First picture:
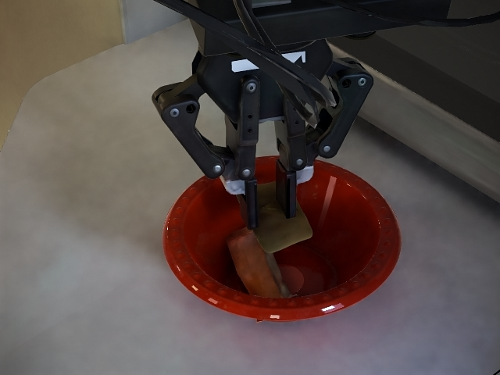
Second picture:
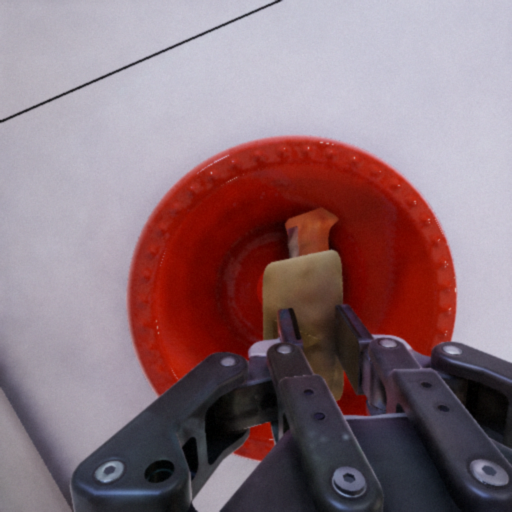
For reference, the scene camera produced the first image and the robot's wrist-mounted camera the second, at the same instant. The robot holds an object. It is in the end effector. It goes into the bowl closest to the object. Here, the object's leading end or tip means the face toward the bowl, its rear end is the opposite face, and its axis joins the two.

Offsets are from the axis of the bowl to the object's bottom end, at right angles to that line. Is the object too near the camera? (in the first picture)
No

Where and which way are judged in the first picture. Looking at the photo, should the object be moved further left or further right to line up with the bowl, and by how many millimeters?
Further right, 4.8 mm
